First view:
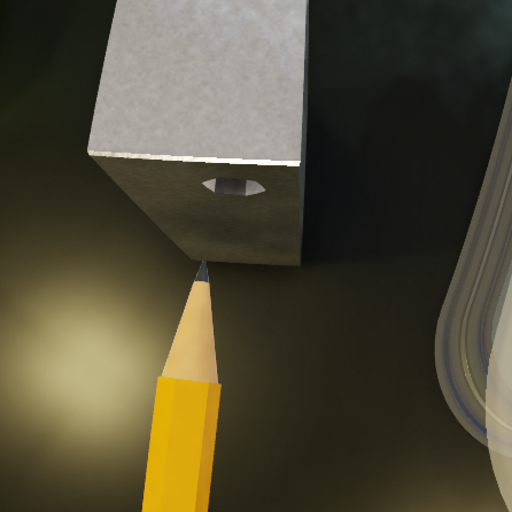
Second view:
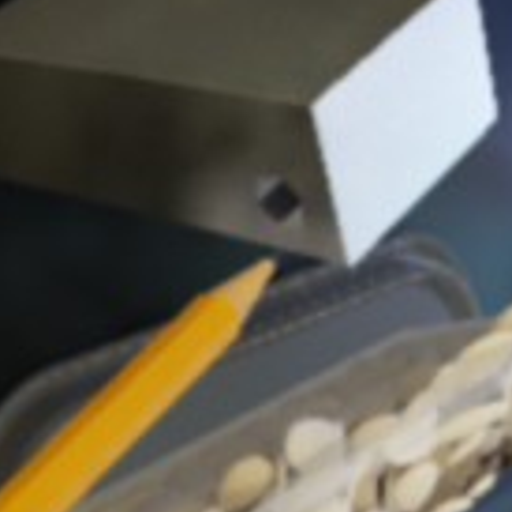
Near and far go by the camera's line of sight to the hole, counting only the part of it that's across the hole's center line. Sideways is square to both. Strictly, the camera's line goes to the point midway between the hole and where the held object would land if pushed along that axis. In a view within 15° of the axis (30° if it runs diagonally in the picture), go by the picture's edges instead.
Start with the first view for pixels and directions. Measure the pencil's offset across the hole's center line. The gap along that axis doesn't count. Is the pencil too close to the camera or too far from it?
Too close

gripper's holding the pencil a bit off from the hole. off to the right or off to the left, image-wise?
to the left

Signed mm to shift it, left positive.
-3 mm

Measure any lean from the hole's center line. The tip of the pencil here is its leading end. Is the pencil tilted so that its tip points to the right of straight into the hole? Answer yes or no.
yes

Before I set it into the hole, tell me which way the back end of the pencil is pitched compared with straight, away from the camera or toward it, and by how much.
Toward the camera by 2.7°

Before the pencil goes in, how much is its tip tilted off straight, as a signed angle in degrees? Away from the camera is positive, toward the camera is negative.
+2.7°
